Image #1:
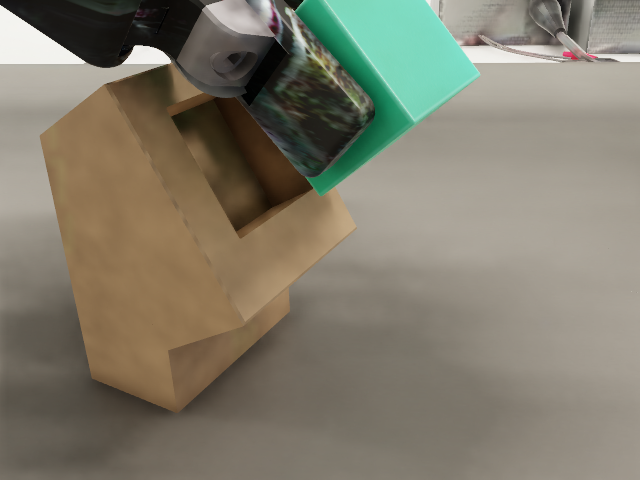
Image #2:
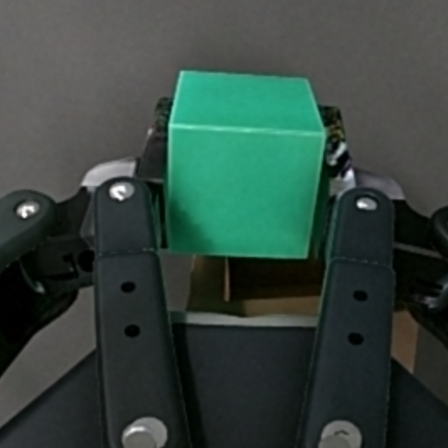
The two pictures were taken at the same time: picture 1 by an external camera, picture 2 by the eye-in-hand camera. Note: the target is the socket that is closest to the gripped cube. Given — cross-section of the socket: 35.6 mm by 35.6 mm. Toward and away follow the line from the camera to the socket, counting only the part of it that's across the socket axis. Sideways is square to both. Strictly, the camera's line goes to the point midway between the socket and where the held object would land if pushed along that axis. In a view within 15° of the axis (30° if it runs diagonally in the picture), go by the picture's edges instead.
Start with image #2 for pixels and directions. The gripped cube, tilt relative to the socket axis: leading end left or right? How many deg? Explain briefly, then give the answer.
Leading end at [236, 218]
30 mm back along its center line: [244, 117]
If it were straight, that would be at [231, 109]
The difference has a component of 13.4 px right
At about 3.95 px/mm, that's 13.4 / 3.95 = 3.4 mm
Its tail end leans asin(3.4 / 30) = 7° that way, so its leading end points left
Final answer: 7° left
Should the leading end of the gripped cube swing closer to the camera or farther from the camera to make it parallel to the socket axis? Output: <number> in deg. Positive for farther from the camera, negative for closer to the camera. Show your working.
If it were straight, the gripped cube would be seen about 67° from end-on
It's seen about 56° from end-on
Its tail end leans 67 - 56 = 11° closer to the camera, so its leading end points farther from the camera
Final answer: -11
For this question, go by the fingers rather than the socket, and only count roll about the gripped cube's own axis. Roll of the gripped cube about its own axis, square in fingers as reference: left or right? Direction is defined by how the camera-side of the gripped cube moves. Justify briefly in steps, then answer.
Across its leading end, its midline runs from [172, 214] to [300, 220]
Square in the fingers, that would run from [172, 213] to [300, 221]
So it's rolled about 2° right
Final answer: Right
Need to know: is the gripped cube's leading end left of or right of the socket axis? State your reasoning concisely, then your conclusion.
Leading end at [236, 218], socket at [288, 265]
Gap along the axis ≈ 14.9 mm
Pushed straight in, it lands at [239, 266]
Its miss has a component of 49.7 px left
Scale that way ≈ 3.55 px/mm
Offset = 49.7 / 3.55 = 14.0 mm
Final answer: Left
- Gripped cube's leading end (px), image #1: [316, 116]
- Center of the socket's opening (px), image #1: [246, 151]
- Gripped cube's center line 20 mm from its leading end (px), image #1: [363, 72]
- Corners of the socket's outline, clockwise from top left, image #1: [165, 107], [252, 73], [314, 188], [240, 239]
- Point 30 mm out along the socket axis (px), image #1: [332, 104]
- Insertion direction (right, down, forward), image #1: [-0.73, 0.29, 0.62]
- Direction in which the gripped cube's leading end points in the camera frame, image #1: [-0.57, 0.40, 0.72]
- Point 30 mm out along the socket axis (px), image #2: [287, 163]
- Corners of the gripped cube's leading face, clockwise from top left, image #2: [177, 182], [293, 187], [307, 259], [167, 253]
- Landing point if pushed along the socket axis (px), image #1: [277, 138]
